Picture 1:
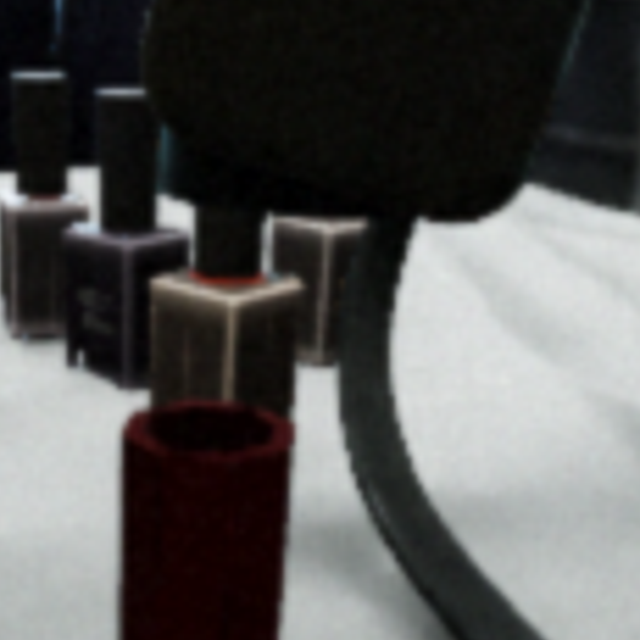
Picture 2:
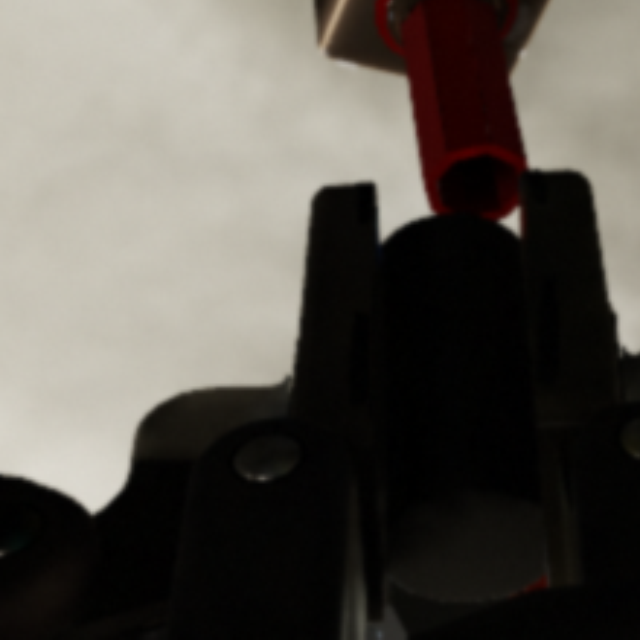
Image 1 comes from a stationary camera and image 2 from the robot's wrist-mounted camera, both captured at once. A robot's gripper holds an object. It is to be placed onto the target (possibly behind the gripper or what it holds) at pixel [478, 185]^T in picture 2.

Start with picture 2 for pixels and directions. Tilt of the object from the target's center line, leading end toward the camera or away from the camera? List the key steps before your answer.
If it were straight, the object would be seen about 47° from end-on
It's seen about 46° from end-on
Its back end leans 47 - 46 = 1° toward the camera, so its leading end points away from the camera
Answer: away
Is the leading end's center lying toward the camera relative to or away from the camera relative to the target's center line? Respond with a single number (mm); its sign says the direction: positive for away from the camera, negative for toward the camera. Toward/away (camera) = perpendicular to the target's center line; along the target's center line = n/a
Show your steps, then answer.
Picture 2: leading end at (450, 269), target at (478, 185)
Picture 1: leading end at (281, 202), target at (209, 428)
Let g be the gap along the axis, d the offset away from picture 2's camera, and s the offset to the right in picture 2
s ≈ -4.5 mm
In picture 2 it looks 8.1 mm out along the axis: 0.7 g + 0.72 d + 0.01 s = 8.1
In picture 1 it looks 4.3 mm across the axis (right is positive): -0.98 d - 0.19 s = 4.3
Solving: g = 15.3 mm, d = -3.5 mm
Answer: -3.5
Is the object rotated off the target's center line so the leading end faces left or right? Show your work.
Leading end at (450, 269)
30 mm back along its center line: (467, 505)
If it were straight, that would be at (487, 507)
The difference has a component of 18.5 px left
At about 10.99 px/mm, that's 18.5 / 10.99 = 1.7 mm
Its back end leans asin(1.7 / 30) = 3° that way, so its leading end points right
Answer: right
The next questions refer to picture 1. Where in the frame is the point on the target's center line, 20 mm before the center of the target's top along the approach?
(220, 133)
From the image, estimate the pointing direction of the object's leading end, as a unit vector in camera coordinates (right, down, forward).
[-0.07, 0.93, 0.36]
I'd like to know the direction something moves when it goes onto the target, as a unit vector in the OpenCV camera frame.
[-0.03, 0.91, 0.41]
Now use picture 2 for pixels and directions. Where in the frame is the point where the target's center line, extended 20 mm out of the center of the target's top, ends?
(502, 317)
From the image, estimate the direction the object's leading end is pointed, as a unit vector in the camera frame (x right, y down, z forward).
[-0.07, -0.64, 0.76]
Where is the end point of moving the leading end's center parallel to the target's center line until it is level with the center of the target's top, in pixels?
(435, 170)
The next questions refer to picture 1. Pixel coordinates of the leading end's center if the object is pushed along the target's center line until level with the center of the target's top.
(268, 413)
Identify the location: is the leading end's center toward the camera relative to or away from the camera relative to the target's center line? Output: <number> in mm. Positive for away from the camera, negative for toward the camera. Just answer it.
3.9
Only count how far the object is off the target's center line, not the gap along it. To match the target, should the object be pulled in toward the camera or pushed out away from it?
Pulled in
